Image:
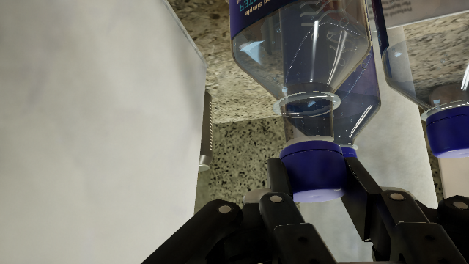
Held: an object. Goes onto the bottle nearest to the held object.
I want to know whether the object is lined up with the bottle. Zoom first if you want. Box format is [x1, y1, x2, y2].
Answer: [270, 110, 370, 210]
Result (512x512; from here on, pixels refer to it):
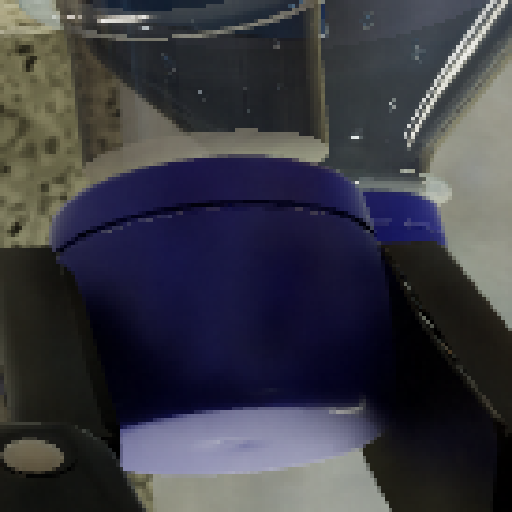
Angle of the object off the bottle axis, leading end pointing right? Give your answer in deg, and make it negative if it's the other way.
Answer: -1.0
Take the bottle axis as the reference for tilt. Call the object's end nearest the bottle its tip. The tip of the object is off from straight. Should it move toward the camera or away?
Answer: toward
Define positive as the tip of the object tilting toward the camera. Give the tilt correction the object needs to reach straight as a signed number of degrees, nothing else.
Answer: 7.5
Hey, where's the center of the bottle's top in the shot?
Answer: (204, 164)
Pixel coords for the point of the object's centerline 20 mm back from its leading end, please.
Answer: (228, 423)
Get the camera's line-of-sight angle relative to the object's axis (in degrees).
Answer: 70.0 deg
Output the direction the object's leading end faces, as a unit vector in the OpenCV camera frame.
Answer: [-0.02, -0.91, 0.41]
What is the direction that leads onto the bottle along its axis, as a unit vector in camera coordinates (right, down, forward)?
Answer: [-0.04, -0.96, 0.28]
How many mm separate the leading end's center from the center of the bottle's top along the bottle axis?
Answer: 4.7 mm
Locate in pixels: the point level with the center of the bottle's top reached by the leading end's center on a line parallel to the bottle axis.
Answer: (198, 163)
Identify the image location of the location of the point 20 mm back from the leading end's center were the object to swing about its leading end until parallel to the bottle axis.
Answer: (225, 429)
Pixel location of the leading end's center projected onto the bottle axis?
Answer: (209, 212)
